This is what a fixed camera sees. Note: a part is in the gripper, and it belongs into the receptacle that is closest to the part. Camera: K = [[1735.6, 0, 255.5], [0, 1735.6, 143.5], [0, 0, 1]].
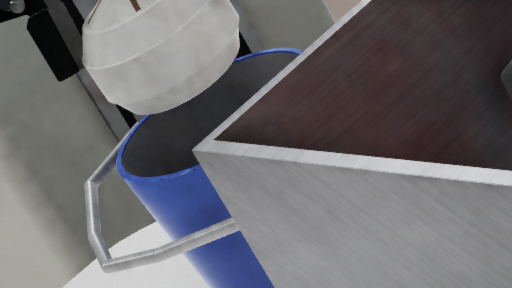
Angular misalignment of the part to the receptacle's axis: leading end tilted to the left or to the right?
right
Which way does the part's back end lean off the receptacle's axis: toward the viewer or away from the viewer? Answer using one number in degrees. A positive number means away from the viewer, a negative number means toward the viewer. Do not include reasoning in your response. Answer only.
0
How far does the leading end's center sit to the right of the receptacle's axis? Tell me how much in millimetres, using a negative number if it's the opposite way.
-2
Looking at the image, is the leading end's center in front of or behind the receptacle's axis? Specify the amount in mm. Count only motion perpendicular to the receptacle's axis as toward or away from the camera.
in front, 2 mm
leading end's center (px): x=186, y=77
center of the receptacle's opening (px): x=213, y=112
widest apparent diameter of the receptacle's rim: 211 px
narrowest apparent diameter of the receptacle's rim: 77 px
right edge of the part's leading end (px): x=240, y=42
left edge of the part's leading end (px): x=131, y=112
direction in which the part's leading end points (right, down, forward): [0.50, 0.77, 0.39]
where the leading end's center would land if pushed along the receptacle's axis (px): x=209, y=117
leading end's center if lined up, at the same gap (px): x=189, y=72
